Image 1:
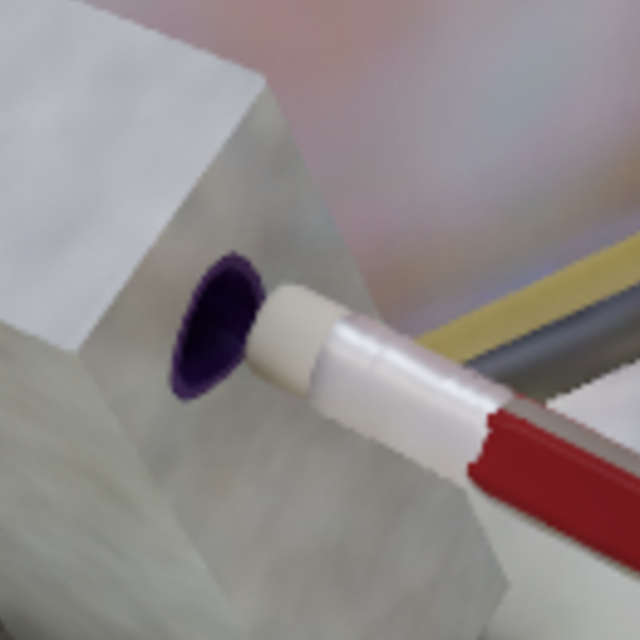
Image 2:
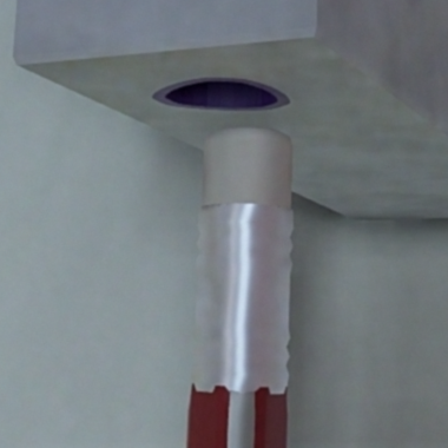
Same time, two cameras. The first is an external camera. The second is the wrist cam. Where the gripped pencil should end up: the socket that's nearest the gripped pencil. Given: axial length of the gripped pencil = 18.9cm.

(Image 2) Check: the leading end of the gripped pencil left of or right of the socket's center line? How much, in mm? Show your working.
Leading end at (249, 130), socket at (222, 95)
Gap along the axis ≈ 2.7 mm
Pushed straight in, it lands at (250, 96)
Its miss has a component of 28.6 px right
Scale that way ≈ 13.16 px/mm
Offset = 28.6 / 13.16 = 2.2 mm
=> right, 2.2 mm
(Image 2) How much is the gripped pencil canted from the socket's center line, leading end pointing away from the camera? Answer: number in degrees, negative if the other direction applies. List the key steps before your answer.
Leading end at (249, 130)
10 mm back along its center line: (244, 264)
If it were straight, that would be at (246, 263)
The difference has a component of 1.2 px farther from the camera
At about 1.71 px/mm, that's 1.2 / 1.71 = 0.7 mm
Its back end leans asin(0.7 / 10) = 4° that way, so its leading end points closer to the camera
=> -4
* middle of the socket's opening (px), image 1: (218, 327)
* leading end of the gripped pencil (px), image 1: (269, 324)
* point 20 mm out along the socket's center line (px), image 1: (462, 434)
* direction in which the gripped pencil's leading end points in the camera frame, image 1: [-0.84, -0.37, 0.40]
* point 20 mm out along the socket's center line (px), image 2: (213, 364)
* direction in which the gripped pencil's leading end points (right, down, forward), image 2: [0.03, -0.98, 0.19]
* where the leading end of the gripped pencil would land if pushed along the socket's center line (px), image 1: (238, 310)
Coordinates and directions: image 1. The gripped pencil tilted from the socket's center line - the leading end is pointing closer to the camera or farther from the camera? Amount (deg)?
closer, 2 deg
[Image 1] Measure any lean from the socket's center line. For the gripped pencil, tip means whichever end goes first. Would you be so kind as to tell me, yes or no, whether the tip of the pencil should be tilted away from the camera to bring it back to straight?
Yes
